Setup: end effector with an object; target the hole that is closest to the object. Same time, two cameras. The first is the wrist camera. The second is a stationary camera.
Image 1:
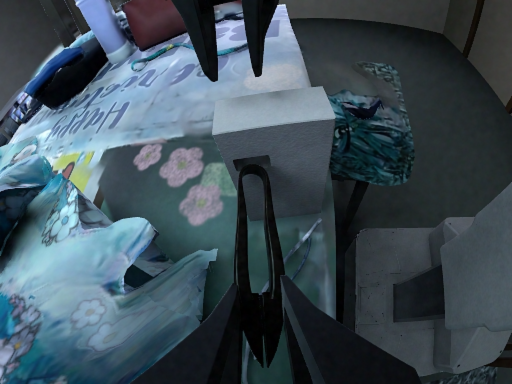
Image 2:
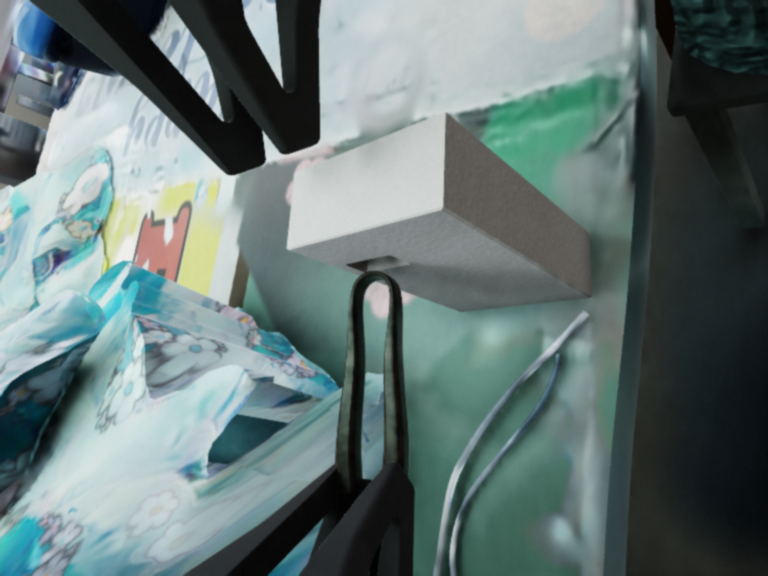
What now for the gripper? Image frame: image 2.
Roll the object 18 deg counterclockwise, as seen from its tail end. Then push it straight in.

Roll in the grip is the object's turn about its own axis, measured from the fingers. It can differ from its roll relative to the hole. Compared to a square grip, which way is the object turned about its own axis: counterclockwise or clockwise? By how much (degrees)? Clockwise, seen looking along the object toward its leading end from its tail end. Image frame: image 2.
clockwise, 11 deg
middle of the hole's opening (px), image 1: (252, 163)
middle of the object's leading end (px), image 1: (252, 167)
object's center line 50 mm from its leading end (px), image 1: (257, 253)
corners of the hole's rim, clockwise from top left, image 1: (232, 159), (269, 154), (271, 167), (236, 171)
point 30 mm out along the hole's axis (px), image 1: (254, 209)
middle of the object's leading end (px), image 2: (376, 272)
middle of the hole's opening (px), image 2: (377, 264)
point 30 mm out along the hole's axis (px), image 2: (372, 349)
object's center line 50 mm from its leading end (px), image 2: (373, 419)
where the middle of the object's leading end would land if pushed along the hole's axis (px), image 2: (377, 264)
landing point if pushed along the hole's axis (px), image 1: (251, 163)
